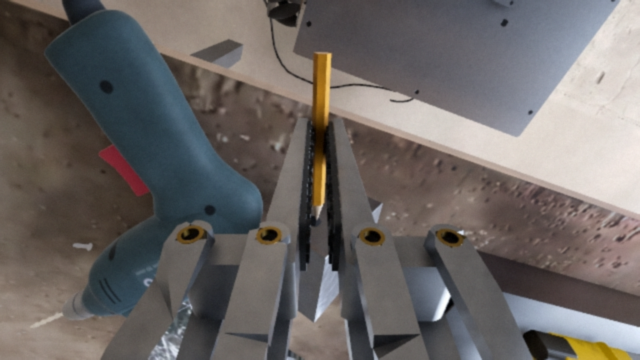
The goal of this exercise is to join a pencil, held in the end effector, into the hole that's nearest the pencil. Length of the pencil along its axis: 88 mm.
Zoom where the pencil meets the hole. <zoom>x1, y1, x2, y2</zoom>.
<zoom>270, 160, 370, 260</zoom>
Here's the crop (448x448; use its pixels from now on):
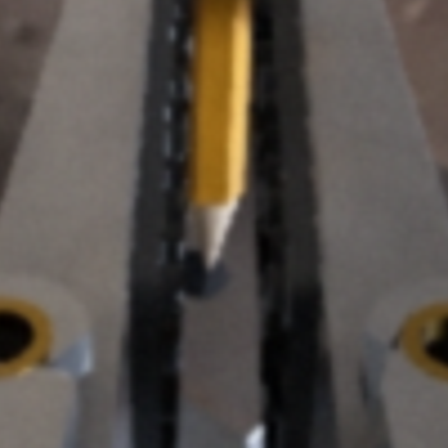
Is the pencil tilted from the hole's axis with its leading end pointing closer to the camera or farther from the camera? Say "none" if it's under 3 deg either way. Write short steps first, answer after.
If it were straight, the pencil would be seen about 52° from end-on
It's seen about 53° from end-on
Its back end leans 53 - 52 = 1° farther from the camera, so its leading end points closer to the camera
Answer: none
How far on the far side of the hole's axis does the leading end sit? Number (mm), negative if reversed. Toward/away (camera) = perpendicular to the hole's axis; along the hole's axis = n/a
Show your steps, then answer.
Leading end at (209, 269), hole at (188, 272)
Gap along the axis ≈ 2.8 mm
Pushed straight in, it lands at (206, 286)
Its miss has a component of 11.5 px closer to the camera
Scale that way ≈ 4.89 px/mm
Offset = 11.5 / 4.89 = 2.4 mm
Answer: -2.4
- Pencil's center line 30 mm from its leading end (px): (216, 60)
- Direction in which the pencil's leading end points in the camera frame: [-0.03, 0.87, 0.48]
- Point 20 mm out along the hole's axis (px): (205, 143)
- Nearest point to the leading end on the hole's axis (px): (190, 255)
